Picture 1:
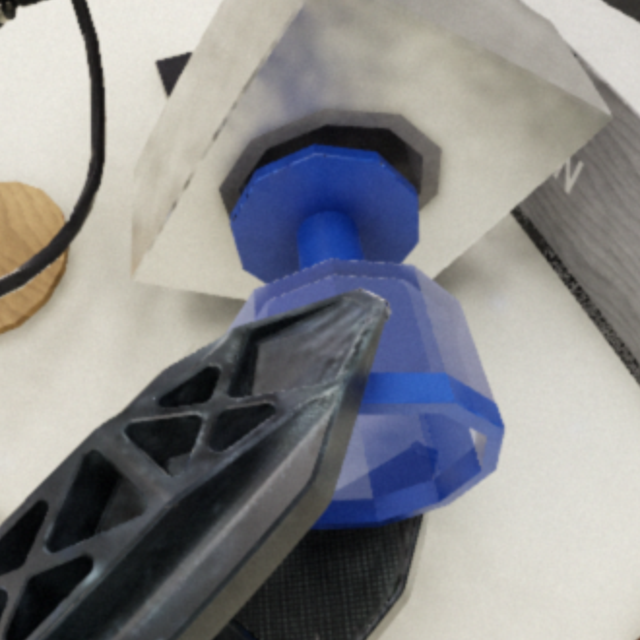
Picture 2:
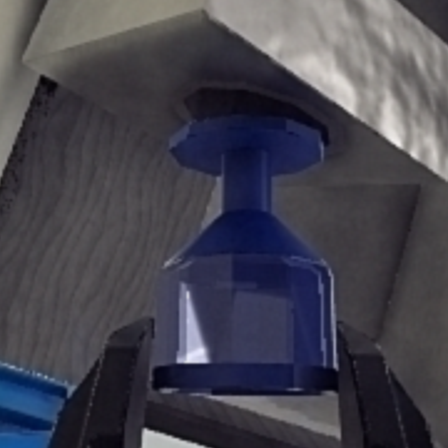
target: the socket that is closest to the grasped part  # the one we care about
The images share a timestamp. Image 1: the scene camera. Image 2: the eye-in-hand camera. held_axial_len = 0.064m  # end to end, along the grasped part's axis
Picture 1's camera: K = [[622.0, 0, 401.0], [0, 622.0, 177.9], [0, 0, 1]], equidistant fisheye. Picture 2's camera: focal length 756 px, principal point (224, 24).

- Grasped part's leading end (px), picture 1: (325, 223)
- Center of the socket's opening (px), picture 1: (333, 191)
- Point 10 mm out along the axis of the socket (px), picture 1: (341, 225)
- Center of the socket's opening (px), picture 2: (256, 122)
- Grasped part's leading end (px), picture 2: (247, 142)
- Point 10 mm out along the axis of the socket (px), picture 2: (247, 154)
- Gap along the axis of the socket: 7.8 mm
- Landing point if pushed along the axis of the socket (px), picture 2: (253, 117)
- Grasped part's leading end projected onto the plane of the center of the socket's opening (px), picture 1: (320, 197)

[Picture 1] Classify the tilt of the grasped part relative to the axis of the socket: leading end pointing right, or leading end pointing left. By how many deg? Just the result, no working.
2 degrees right

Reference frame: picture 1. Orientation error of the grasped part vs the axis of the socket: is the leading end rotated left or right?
Right

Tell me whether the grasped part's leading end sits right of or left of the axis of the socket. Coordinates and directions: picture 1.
Left

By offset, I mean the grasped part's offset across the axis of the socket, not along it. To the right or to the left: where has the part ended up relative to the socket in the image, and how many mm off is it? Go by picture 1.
To the left, 3.4 mm

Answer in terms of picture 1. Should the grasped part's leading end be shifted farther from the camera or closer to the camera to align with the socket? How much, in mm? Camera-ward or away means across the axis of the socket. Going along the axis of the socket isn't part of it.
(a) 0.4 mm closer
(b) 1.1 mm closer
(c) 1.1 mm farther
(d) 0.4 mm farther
b

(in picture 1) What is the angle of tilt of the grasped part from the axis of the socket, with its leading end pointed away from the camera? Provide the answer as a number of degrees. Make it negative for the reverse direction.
+14

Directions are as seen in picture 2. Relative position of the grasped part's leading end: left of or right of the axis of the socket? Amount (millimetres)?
1.0 mm left

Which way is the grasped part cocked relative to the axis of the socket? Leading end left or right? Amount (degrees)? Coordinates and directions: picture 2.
14 degrees left

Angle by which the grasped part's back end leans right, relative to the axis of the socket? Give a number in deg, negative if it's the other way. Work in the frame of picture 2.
+14
